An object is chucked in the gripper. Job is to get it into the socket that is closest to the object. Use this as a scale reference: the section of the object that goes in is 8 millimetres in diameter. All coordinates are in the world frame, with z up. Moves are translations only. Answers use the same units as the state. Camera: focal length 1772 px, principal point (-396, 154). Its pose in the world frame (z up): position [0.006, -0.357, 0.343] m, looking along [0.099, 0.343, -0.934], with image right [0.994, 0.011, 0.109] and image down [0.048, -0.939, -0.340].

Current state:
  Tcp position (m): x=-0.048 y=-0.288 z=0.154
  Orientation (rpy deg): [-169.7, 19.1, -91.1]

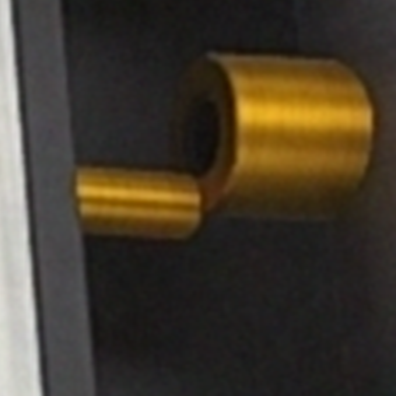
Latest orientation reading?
[-169.7, 19.1, -91.1]
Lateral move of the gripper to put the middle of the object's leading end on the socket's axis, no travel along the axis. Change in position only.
x=0.000 y=0.008 z=0.004
